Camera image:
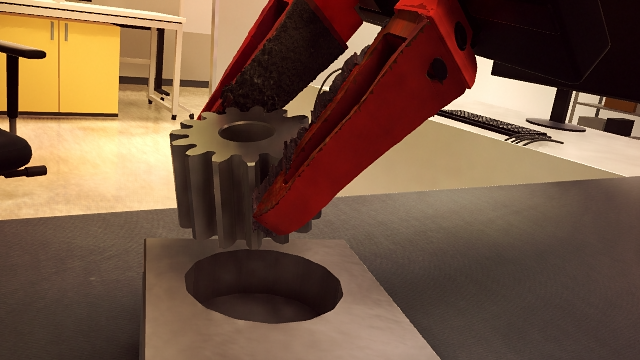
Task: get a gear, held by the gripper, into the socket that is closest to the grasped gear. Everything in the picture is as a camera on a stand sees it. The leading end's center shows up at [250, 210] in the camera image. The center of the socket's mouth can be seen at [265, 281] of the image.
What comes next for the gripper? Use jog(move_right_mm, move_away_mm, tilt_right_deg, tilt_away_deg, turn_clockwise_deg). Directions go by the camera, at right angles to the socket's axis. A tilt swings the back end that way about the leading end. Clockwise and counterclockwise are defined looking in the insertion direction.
jog(6.2, -17.5, 7, 10, 0)
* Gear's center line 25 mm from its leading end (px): [247, 132]
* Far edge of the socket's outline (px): [267, 249]
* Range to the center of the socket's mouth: 15.6 cm
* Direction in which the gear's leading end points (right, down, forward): [-0.02, 0.89, 0.45]
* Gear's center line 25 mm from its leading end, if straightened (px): [258, 128]
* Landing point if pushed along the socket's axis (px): [246, 253]
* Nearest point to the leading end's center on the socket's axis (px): [270, 235]
